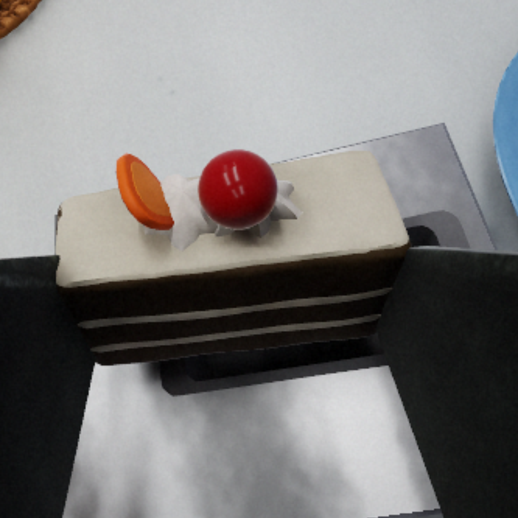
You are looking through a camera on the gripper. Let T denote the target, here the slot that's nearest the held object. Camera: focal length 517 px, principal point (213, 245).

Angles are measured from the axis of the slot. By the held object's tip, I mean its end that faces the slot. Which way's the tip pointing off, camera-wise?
Toward the camera.
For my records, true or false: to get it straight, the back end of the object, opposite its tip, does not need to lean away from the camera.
True
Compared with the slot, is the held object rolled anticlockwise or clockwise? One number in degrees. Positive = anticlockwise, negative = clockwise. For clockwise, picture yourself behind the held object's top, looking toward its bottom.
0
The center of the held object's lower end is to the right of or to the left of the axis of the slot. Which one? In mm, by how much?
left, 19.2 mm
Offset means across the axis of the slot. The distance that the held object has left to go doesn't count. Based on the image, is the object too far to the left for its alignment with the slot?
Yes
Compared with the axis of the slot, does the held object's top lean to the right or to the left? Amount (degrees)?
right, 12 degrees
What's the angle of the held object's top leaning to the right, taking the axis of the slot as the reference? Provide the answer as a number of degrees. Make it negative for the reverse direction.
12
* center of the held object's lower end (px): (229, 307)
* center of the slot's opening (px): (311, 306)
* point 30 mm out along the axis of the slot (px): (305, 260)
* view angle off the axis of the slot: 18 degrees
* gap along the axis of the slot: 9.2 mm
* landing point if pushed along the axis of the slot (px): (236, 317)
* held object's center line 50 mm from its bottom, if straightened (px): (169, 210)
